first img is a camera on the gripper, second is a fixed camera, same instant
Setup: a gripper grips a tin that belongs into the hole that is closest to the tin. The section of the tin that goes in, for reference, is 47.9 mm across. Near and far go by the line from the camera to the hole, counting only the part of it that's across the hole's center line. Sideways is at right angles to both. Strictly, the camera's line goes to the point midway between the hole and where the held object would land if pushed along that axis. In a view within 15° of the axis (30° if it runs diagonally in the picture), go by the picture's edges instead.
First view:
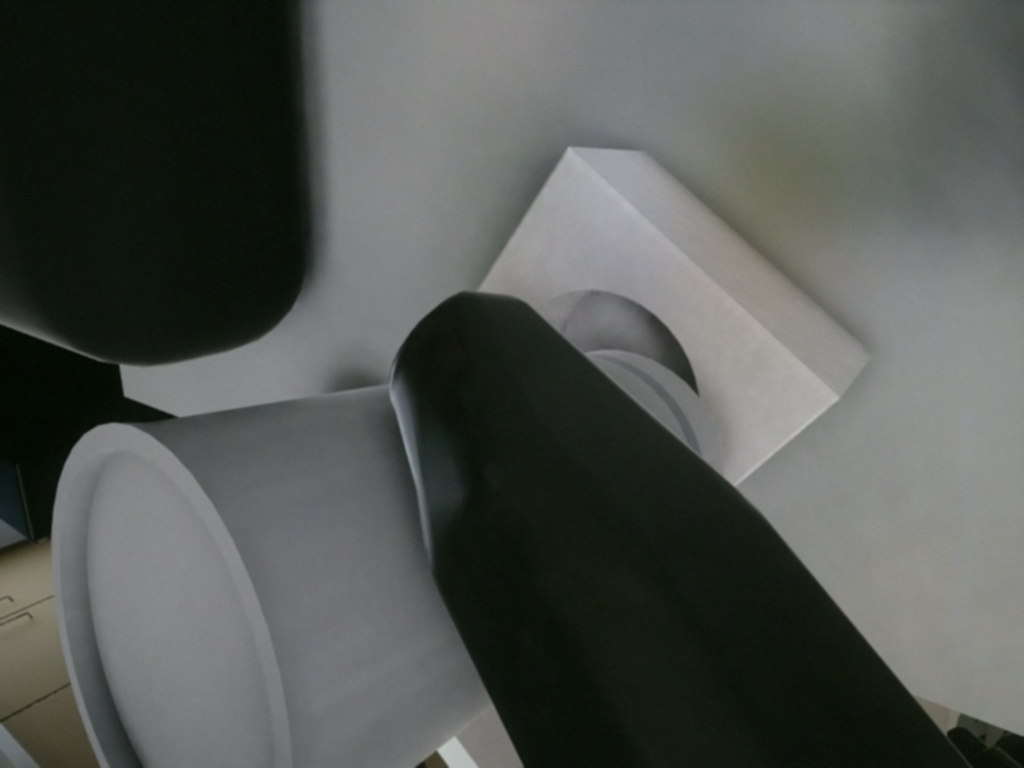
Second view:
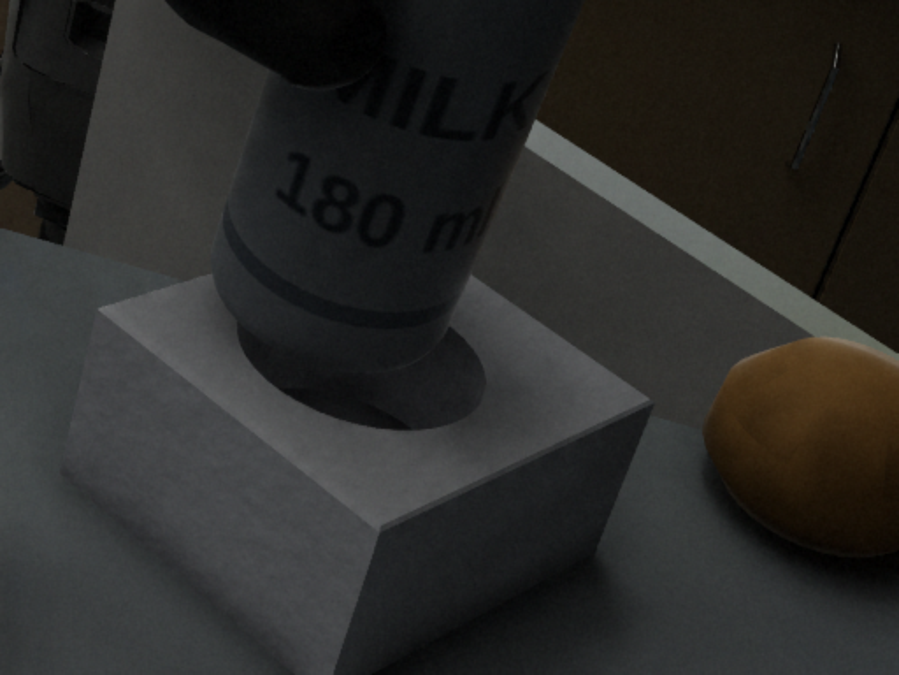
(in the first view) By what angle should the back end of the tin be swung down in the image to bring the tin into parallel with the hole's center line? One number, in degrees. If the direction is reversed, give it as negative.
7
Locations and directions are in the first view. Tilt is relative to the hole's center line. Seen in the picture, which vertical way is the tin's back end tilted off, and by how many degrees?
Up, 7°
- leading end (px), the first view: (620, 459)
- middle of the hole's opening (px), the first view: (594, 398)
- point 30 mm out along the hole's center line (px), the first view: (518, 438)
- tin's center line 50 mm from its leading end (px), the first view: (469, 523)
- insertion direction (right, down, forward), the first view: [0.57, -0.24, 0.78]
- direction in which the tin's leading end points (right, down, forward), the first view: [0.61, -0.12, 0.79]
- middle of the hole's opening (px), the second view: (363, 352)
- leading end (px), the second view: (328, 291)
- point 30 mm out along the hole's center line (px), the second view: (404, 218)
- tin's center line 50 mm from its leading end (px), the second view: (406, 80)
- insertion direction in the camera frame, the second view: [-0.27, 0.82, 0.50]
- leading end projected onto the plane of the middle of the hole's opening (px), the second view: (323, 310)
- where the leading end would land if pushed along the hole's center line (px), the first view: (629, 452)
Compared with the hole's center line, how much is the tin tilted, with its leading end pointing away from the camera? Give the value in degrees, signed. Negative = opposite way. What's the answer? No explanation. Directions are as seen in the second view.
7
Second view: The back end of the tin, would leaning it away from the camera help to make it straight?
Yes
